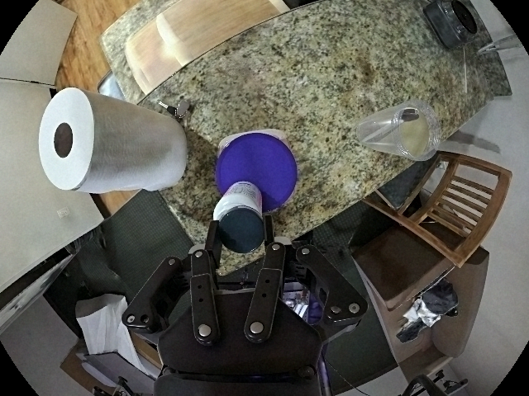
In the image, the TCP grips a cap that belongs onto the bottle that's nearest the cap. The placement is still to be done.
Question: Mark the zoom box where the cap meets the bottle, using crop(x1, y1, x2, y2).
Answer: crop(200, 150, 320, 270)
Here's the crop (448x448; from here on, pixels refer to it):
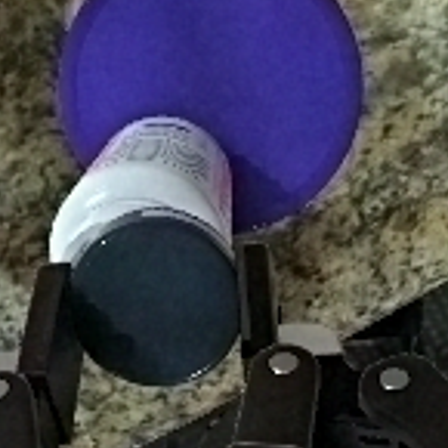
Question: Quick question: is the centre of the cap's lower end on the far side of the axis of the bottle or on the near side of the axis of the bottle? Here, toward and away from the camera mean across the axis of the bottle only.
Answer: near side
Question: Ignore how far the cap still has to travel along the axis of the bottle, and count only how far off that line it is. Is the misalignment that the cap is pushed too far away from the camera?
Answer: No
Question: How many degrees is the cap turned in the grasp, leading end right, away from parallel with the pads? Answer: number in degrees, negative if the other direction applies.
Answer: 0
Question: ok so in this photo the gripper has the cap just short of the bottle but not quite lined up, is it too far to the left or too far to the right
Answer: too far to the right
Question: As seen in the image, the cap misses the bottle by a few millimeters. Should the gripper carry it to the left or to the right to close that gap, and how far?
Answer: To the left, 7.3 mm
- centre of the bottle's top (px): [127, 288]
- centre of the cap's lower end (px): [159, 288]
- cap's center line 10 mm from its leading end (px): [155, 303]
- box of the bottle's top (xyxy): [55, 217, 201, 353]
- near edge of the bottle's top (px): [146, 220]
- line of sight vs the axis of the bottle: 24°
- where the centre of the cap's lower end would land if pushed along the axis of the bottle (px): [163, 272]
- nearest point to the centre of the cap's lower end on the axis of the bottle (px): [122, 304]
